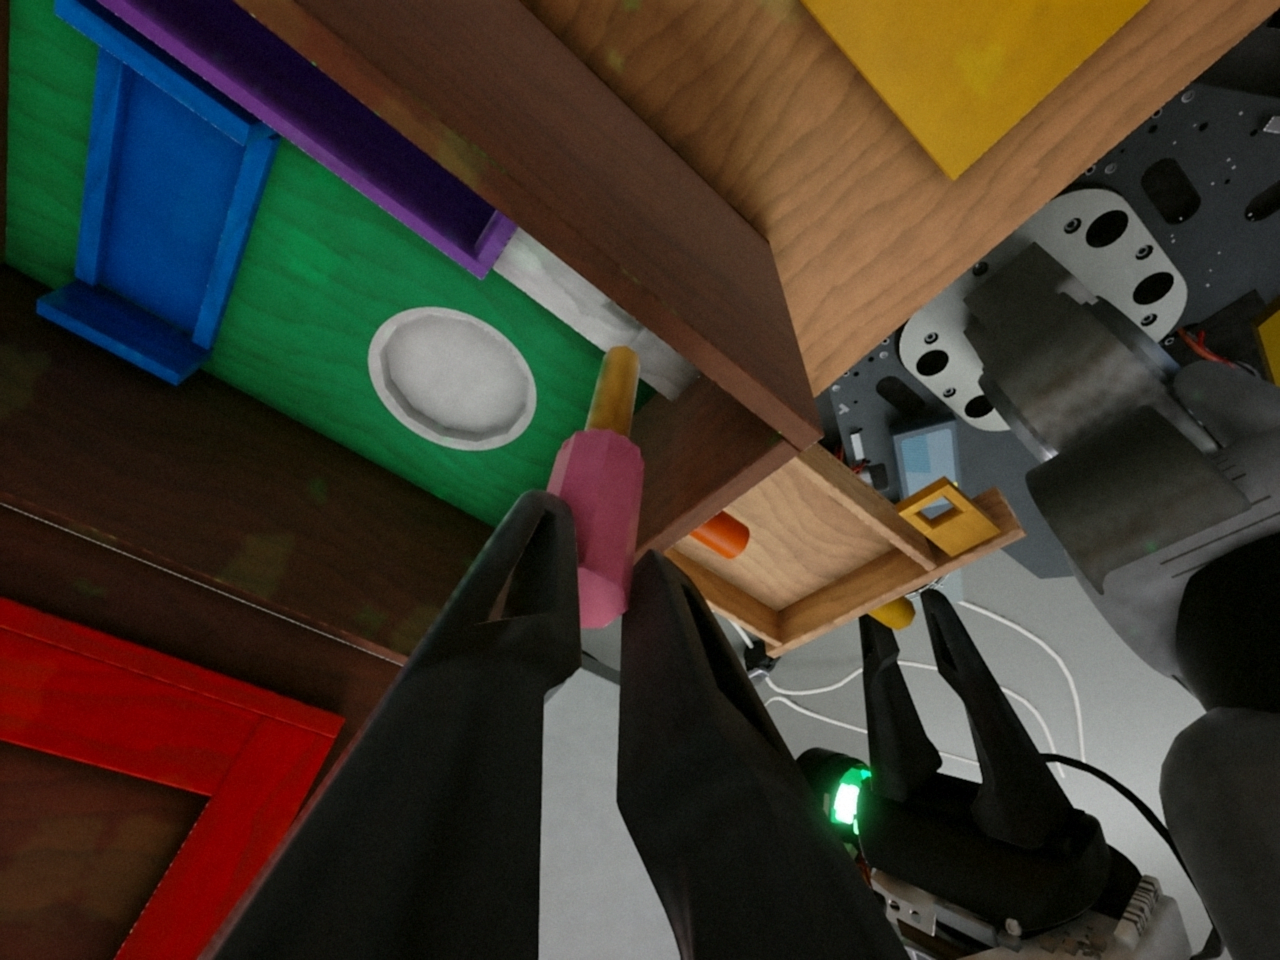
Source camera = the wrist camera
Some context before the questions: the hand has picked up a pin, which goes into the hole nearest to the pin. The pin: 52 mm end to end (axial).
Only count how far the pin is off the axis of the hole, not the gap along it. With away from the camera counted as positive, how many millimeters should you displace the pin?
-3.5 mm
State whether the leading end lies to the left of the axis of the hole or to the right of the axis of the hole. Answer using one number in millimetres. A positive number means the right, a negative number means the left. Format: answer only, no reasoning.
-0.4
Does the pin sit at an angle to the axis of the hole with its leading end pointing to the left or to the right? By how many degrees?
0.8 degrees right
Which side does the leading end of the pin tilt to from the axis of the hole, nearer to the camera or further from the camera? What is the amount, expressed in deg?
0.1 degrees further
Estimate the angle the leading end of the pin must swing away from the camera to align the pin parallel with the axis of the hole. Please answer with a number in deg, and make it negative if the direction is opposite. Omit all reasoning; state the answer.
-0.1
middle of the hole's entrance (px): (634, 302)
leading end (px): (623, 353)
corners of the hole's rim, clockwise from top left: (631, 272), (665, 300), (637, 331), (603, 304)
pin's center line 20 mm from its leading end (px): (609, 421)
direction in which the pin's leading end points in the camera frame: [0.08, -0.67, 0.74]
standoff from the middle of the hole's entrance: 12.7 mm
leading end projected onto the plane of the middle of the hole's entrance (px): (629, 319)
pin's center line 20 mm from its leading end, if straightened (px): (611, 421)
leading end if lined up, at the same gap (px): (629, 335)
